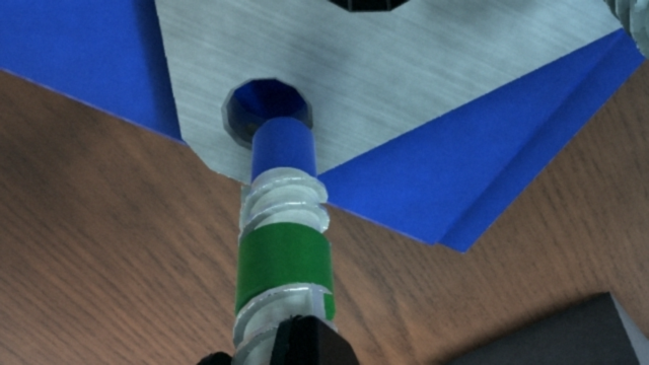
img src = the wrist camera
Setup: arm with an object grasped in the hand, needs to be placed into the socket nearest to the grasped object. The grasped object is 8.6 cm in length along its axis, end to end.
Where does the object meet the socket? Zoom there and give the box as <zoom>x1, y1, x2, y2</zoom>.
<zoom>150, 70, 430, 350</zoom>
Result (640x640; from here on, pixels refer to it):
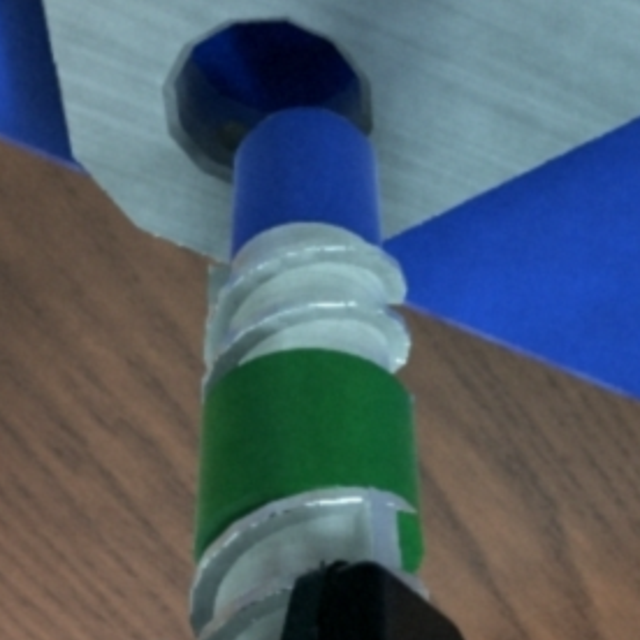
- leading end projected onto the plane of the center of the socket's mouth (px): [307, 135]
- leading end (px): [305, 150]
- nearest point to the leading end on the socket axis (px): [266, 122]
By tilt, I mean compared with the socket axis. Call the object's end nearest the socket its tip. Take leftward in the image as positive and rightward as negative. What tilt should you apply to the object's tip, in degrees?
-4°
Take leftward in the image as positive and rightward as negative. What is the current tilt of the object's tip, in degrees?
4°
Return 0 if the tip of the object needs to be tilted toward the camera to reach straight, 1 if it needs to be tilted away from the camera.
1
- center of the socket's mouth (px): [268, 108]
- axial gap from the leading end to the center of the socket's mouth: 3 mm
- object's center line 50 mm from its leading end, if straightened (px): [275, 479]
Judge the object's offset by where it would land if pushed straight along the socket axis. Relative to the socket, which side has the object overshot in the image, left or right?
Right
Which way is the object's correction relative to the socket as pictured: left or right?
Left
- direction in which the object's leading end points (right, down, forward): [-0.05, -0.70, 0.72]
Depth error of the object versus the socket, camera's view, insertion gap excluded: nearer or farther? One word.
farther
